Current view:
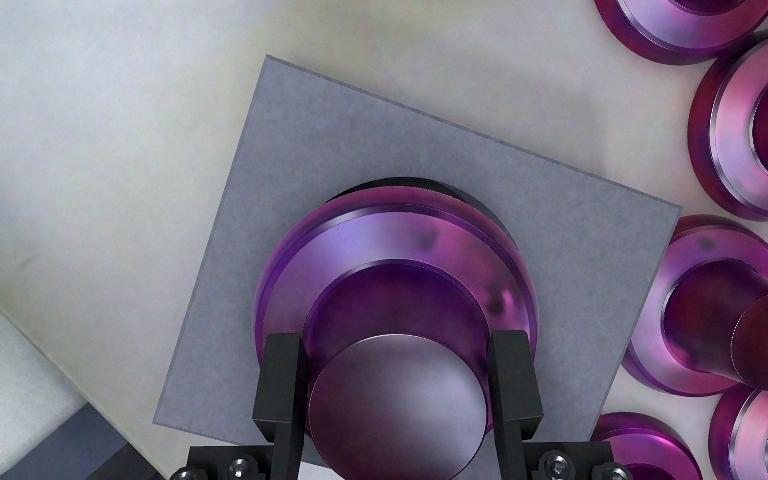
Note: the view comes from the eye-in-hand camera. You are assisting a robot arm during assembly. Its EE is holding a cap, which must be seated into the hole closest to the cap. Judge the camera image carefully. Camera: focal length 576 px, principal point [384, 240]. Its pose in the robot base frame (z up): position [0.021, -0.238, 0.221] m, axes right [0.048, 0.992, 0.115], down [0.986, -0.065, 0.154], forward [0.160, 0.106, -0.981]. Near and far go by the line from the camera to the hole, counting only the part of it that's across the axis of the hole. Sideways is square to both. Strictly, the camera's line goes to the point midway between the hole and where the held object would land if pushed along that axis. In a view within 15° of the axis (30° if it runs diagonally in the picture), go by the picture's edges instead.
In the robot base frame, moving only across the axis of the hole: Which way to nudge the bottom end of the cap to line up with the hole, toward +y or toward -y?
+y

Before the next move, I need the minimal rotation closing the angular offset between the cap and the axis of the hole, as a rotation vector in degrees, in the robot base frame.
[-7, -4, 0]
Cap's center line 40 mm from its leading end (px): [397, 401]
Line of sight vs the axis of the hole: 18 deg
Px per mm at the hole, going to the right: 3.2
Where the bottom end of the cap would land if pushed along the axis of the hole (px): [387, 310]
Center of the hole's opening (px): [402, 307]
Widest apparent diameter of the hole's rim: 260 px
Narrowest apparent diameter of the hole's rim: 248 px

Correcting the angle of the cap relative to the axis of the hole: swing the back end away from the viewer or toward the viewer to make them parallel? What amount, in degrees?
Toward, 1 deg
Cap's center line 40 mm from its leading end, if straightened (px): [420, 386]

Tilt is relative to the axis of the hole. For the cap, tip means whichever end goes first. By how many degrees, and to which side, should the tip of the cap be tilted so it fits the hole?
8° to the left

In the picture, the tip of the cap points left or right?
right

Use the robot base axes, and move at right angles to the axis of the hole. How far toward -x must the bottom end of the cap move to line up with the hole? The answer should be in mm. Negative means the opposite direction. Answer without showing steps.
+0.5
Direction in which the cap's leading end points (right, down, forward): [0.01, -0.24, 0.97]
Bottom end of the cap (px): [395, 328]
